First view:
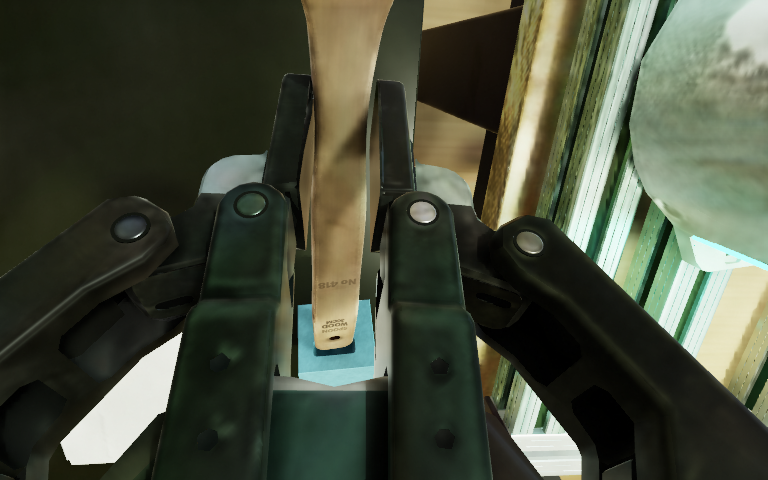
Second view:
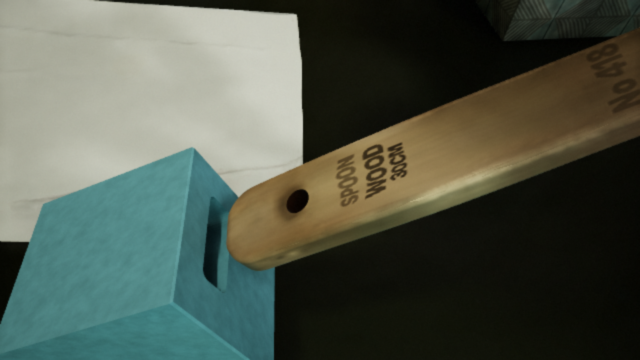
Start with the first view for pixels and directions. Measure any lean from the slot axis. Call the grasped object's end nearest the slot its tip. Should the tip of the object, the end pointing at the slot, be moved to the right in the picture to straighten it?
Yes
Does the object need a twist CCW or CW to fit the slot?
It needs a 4° twist CW.
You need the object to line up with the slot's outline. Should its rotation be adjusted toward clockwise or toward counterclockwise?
It should be adjusted toward clockwise.
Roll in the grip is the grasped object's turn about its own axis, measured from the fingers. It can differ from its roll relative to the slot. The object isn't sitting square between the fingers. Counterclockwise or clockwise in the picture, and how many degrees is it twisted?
Counterclockwise, 10°
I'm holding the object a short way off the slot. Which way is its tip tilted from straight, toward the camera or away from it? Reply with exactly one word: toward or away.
away
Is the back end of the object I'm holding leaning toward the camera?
Yes.
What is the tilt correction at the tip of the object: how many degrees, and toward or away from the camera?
8° toward the camera
